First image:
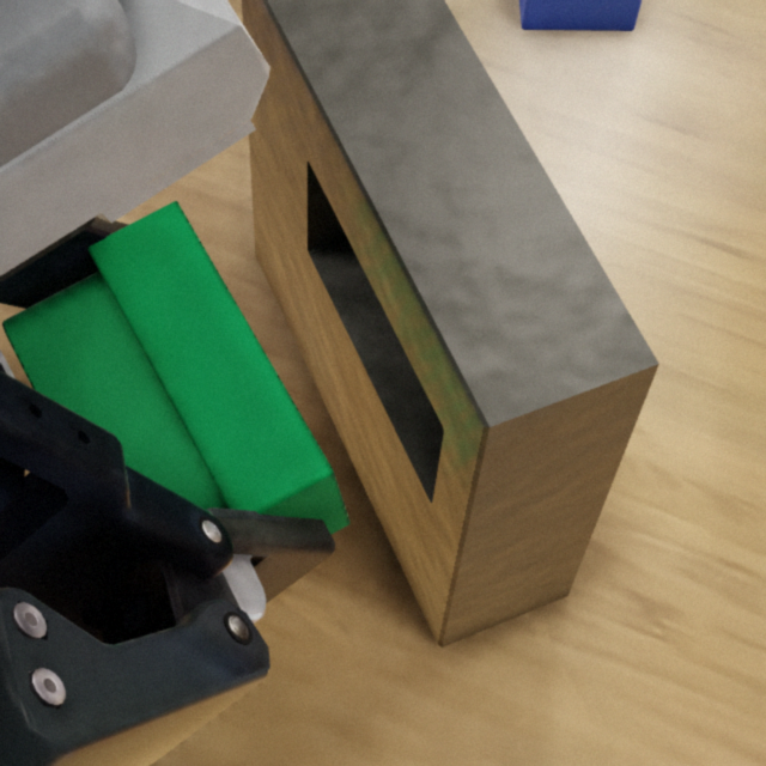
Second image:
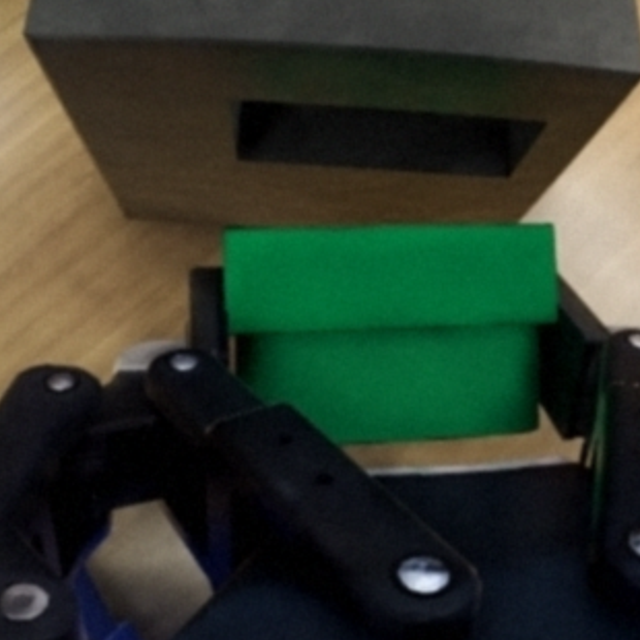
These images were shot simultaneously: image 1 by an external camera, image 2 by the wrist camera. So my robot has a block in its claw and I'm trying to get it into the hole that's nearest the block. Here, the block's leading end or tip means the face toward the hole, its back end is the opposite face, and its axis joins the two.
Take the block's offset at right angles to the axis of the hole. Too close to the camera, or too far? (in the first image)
Too close.
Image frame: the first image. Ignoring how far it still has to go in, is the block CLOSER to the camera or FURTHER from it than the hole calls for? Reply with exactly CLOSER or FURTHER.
CLOSER
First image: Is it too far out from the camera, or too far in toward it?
Too far in toward the camera, 1.6 mm.
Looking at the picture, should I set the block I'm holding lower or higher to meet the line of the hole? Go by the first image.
lower
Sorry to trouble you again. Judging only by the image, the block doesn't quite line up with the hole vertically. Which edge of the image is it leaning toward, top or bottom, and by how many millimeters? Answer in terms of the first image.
Top, 1.1 mm
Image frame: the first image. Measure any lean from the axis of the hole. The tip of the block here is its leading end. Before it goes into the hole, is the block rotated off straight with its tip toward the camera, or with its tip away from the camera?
It's rotated with its tip toward the camera.
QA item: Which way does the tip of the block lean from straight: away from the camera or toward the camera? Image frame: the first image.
The tip leans 6° toward the camera.
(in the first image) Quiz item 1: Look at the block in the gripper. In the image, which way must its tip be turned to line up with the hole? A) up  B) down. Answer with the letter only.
B
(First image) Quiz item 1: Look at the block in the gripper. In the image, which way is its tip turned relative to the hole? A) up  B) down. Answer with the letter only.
A
